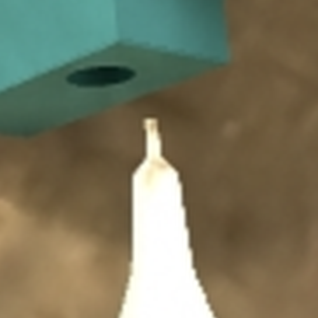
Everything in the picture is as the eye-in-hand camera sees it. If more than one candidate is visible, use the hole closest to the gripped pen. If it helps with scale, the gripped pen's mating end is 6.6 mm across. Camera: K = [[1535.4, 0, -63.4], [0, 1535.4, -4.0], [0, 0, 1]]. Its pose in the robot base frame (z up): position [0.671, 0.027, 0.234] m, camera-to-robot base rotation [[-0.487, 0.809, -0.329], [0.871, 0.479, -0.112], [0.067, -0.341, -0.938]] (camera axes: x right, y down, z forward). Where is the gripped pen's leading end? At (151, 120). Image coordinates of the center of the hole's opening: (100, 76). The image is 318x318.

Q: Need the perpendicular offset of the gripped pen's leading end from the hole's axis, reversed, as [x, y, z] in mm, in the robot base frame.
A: [3.8, -6.0, 2.8]
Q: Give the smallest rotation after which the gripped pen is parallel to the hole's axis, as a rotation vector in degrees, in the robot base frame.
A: [0, 0, 1]
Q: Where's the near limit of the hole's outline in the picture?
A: (99, 66)
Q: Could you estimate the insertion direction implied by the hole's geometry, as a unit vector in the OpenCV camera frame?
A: [-0.05, -0.94, 0.34]
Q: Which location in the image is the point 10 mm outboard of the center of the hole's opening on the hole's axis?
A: (106, 147)
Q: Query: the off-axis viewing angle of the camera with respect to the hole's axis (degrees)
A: 74
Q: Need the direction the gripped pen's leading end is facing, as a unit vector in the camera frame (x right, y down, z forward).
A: [-0.03, -0.94, 0.33]
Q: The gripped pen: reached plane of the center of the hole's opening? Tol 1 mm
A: No
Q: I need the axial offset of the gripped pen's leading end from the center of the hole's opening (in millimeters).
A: 5.6
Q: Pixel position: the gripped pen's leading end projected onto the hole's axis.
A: (103, 116)
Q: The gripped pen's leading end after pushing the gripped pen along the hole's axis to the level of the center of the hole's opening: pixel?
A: (147, 81)
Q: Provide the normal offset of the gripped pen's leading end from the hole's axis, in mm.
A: 7.6
